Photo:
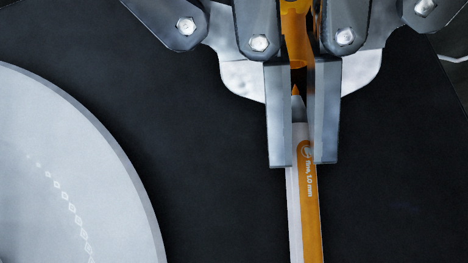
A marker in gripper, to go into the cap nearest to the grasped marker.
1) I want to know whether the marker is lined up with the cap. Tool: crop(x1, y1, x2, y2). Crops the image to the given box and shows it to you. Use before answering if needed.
crop(230, 40, 360, 170)
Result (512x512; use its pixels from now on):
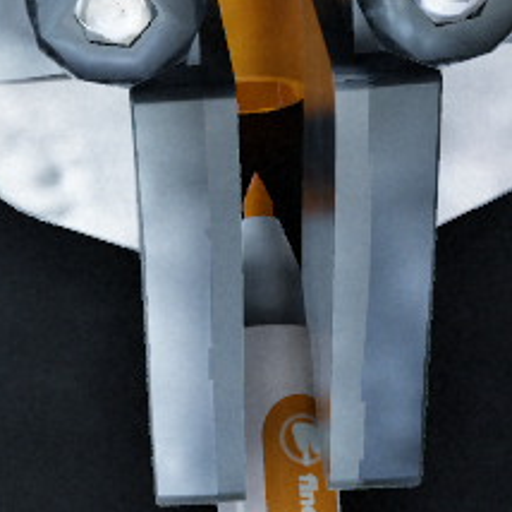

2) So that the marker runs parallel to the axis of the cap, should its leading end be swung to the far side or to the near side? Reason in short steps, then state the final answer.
If it were straight, the marker would be seen about 74° from end-on
It's seen about 69° from end-on
Its rear end leans 74 - 69 = 5° to the near side, so its leading end points to the far side
Final answer: near side

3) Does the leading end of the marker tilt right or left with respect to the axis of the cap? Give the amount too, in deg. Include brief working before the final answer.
Leading end at [255, 170]
30 mm back along its center line: [278, 496]
If it were straight, that would be at [270, 500]
The difference has a component of 7.2 px right
At about 11.57 px/mm, that's 7.2 / 11.57 = 0.6 mm
Its rear end leans asin(0.6 / 30) = 1° that way, so its leading end points left
Final answer: 1° left
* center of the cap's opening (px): [250, 96]
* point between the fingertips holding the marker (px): [274, 423]
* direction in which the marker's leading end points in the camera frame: [-0.03, -0.97, 0.26]
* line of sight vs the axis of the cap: 71°
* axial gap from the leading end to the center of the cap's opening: 6.9 mm
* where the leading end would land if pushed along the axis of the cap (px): [251, 97]
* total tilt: 5°
